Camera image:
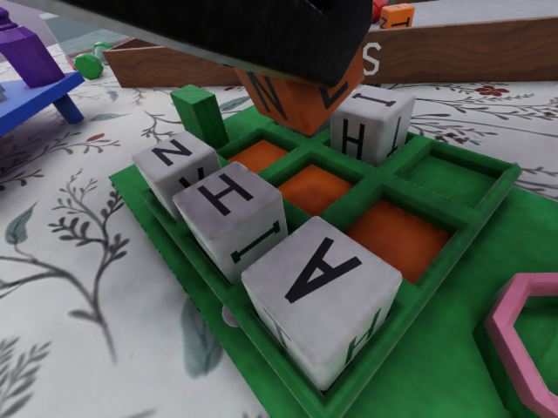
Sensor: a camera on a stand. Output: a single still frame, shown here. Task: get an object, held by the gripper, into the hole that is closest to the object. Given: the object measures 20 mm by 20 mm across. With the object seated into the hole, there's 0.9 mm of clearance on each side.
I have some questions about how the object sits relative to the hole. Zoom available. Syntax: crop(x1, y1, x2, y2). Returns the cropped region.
crop(210, 0, 450, 240)
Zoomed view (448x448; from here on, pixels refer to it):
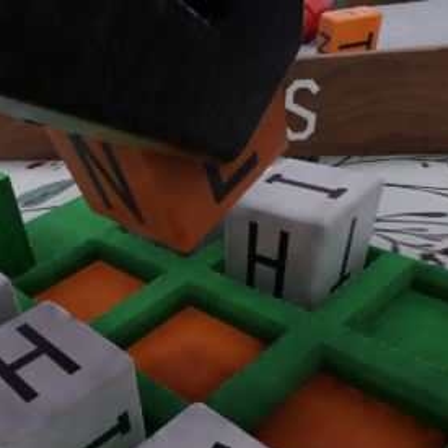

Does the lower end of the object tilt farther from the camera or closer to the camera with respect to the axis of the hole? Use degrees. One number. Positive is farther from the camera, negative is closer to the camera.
+13

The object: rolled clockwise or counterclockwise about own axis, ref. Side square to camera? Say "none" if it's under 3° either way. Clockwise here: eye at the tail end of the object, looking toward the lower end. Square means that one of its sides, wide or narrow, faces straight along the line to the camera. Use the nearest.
counterclockwise

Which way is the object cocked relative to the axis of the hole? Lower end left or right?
right

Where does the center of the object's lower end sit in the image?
[185, 184]

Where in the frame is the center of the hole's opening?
[191, 334]

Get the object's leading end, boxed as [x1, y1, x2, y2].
[90, 123, 294, 260]

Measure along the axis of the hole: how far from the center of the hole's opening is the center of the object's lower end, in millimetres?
26.3 mm

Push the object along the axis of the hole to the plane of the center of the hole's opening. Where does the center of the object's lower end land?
[192, 334]

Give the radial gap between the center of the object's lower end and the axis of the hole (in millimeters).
0.2 mm

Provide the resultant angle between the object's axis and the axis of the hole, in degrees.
19°
